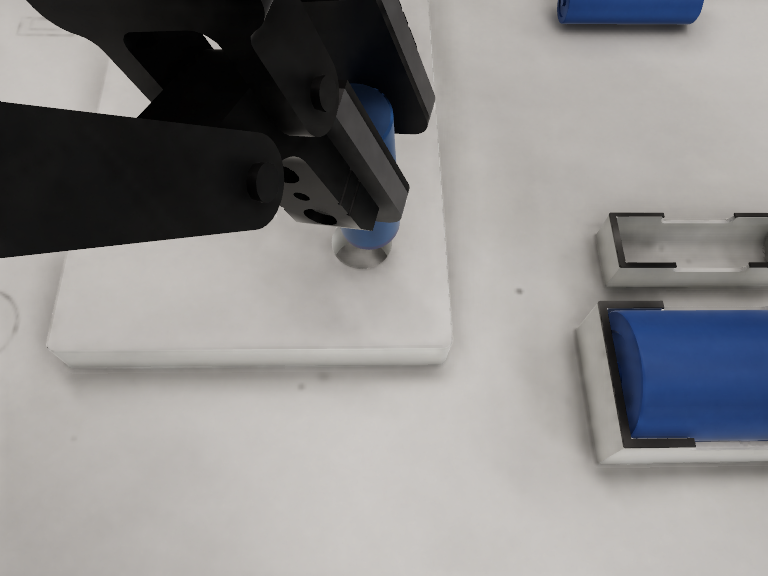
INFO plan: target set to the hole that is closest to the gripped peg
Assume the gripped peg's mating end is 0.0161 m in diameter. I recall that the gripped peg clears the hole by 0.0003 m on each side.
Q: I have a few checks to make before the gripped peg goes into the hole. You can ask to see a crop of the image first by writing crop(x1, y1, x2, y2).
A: crop(310, 170, 440, 300)
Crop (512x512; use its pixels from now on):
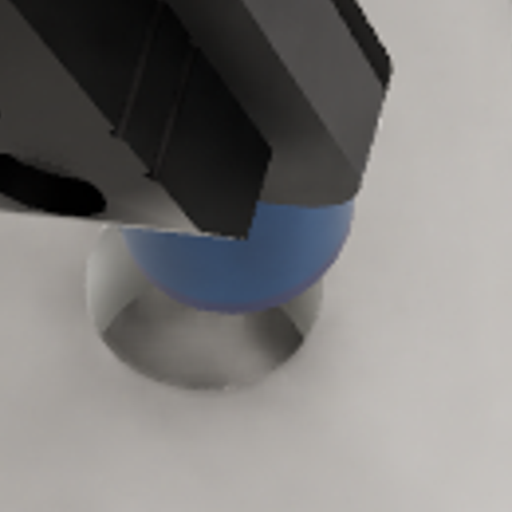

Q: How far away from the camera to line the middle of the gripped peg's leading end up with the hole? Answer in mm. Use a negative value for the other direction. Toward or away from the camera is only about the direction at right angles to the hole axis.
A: 1

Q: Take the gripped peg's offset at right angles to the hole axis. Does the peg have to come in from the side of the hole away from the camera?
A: No

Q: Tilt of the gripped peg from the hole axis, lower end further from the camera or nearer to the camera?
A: further

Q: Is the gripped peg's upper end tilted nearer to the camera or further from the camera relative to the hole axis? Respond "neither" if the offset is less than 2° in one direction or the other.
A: nearer

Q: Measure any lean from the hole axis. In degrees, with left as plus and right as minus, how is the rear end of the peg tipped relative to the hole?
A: +6°

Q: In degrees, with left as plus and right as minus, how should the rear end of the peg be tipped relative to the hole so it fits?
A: -6°

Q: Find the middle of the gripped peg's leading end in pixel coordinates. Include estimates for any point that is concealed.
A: [236, 206]

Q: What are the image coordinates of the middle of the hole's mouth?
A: [203, 284]

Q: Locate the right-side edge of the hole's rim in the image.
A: [321, 287]

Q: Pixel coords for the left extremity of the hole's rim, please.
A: [85, 281]

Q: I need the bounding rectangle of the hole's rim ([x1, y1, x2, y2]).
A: [86, 185, 320, 387]

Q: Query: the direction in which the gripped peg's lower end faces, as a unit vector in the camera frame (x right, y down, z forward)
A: [0.06, 0.32, 0.95]

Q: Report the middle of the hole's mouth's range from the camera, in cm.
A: 18.4 cm

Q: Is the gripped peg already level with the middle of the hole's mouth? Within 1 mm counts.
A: no

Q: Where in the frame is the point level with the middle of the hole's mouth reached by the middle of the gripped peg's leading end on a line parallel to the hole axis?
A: [233, 296]

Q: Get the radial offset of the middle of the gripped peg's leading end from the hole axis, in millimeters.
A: 2 mm
